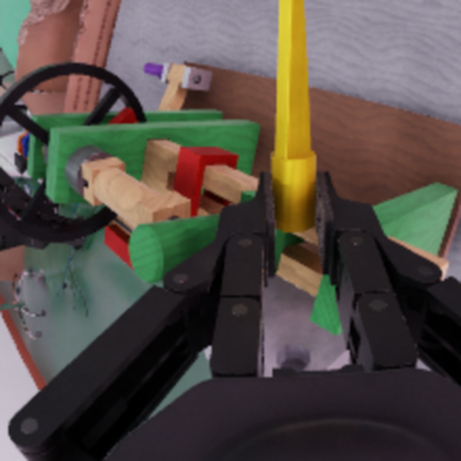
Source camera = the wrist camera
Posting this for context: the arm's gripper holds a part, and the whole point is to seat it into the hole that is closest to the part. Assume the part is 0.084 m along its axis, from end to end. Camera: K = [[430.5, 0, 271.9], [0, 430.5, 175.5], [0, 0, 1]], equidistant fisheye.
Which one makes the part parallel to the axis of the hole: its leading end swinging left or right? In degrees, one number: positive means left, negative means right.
0
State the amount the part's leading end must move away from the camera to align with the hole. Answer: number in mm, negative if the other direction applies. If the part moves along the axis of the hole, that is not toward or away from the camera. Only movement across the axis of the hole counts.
-3.3
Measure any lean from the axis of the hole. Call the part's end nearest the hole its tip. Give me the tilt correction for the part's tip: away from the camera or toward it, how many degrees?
Away from the camera, 11°
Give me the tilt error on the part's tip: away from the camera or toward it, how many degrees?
Toward the camera, 11°
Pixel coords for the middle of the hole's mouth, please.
(293, 357)
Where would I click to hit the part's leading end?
(293, 223)
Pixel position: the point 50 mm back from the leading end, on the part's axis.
(292, 93)
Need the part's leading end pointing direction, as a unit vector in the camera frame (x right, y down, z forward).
[0.02, 0.95, 0.32]
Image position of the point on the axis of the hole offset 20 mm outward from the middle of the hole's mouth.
(293, 332)
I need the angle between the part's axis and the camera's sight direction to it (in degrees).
65 degrees
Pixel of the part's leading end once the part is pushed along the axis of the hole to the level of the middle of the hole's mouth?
(293, 352)
